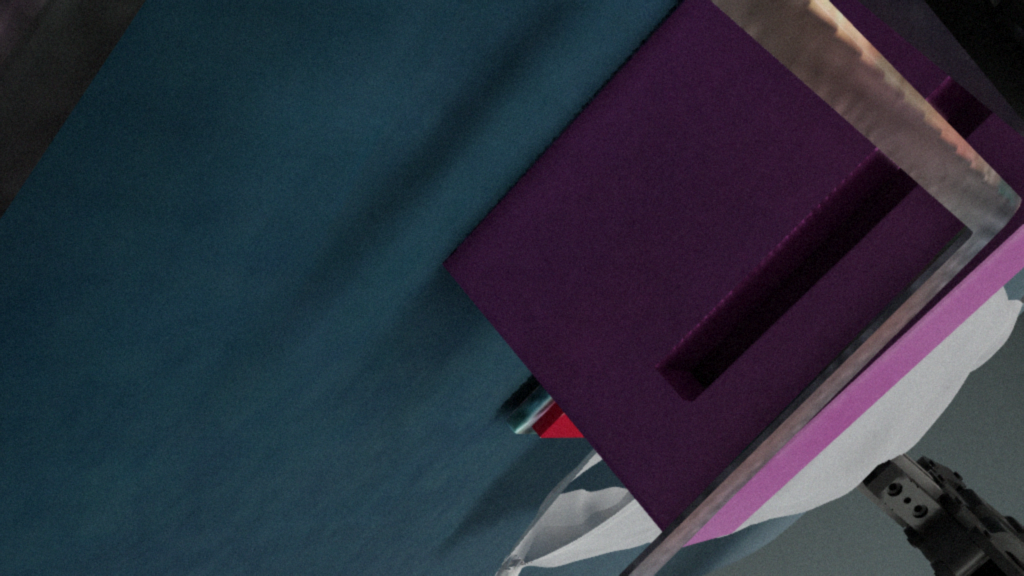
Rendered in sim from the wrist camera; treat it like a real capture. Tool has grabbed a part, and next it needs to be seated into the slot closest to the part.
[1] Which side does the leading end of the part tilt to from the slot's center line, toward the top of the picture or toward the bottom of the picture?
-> down
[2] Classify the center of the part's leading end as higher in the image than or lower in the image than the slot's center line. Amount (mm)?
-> 34.2 mm lower
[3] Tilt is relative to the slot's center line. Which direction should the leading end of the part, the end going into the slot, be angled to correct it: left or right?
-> left
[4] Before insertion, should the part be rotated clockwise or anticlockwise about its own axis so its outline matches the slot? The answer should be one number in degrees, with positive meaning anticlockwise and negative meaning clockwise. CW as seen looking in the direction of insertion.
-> -1
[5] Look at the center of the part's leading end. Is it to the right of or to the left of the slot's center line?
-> left
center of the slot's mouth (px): [856, 205]
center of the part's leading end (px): [800, 413]
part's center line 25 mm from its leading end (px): [721, 399]
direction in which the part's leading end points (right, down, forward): [0.58, 0.16, 0.80]
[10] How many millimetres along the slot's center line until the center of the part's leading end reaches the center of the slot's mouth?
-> Can't tell exactly from nearly end-on: probably 15 to 35 mm. A side view would settle it.
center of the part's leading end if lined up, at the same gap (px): [820, 172]
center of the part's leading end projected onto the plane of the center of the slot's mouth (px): [839, 416]
